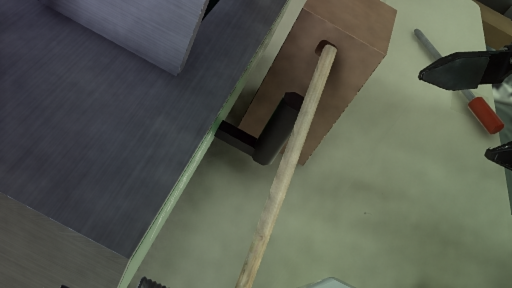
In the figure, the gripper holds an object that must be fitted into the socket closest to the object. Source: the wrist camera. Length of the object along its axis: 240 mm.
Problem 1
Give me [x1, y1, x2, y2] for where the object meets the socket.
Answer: [290, 0, 390, 100]
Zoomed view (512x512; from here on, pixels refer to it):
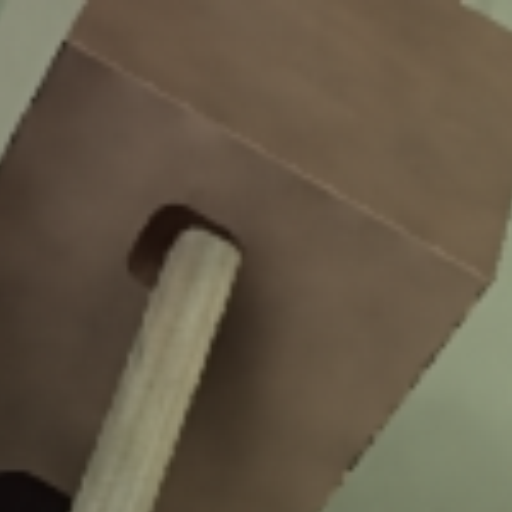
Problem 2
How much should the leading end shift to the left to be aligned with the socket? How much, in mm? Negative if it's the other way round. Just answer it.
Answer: 2.1
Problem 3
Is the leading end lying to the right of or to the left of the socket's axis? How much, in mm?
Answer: Right, 2.1 mm
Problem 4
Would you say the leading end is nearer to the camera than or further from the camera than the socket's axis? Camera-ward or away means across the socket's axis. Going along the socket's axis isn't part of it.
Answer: Nearer
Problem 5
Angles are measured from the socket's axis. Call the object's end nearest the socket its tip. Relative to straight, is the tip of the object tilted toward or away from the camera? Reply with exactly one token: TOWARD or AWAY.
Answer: TOWARD
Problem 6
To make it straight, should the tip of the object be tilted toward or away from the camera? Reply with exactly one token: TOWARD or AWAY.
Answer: AWAY
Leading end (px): (204, 255)
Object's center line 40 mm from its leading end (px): (117, 494)
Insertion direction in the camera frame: [0.31, -0.62, 0.72]
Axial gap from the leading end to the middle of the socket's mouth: 3.9 mm
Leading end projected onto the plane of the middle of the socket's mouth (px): (211, 239)
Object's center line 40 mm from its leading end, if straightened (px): (129, 433)
